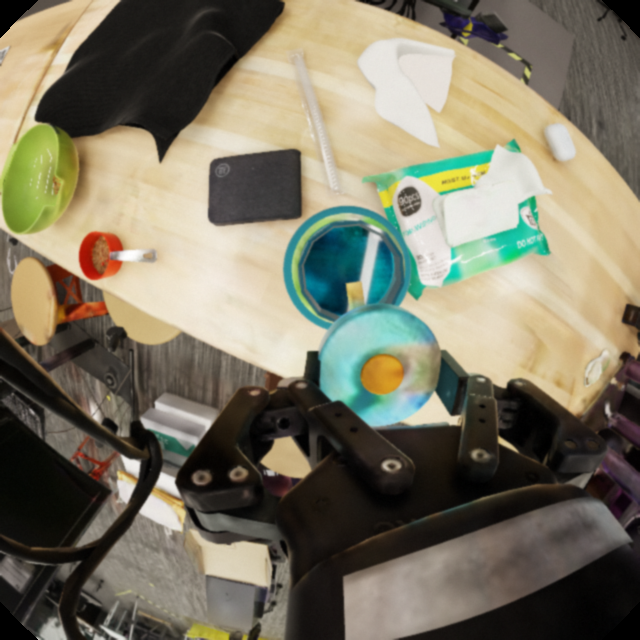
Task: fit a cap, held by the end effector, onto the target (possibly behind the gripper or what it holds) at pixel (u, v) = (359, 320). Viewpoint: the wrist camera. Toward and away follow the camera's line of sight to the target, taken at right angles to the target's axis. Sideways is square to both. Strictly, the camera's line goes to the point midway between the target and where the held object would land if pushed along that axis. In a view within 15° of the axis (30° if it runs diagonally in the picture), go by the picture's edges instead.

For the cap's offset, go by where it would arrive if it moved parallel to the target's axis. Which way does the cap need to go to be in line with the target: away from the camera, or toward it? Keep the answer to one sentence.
It needs to go toward the camera.
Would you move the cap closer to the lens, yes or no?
Yes
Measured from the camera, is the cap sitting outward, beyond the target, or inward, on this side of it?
Outward
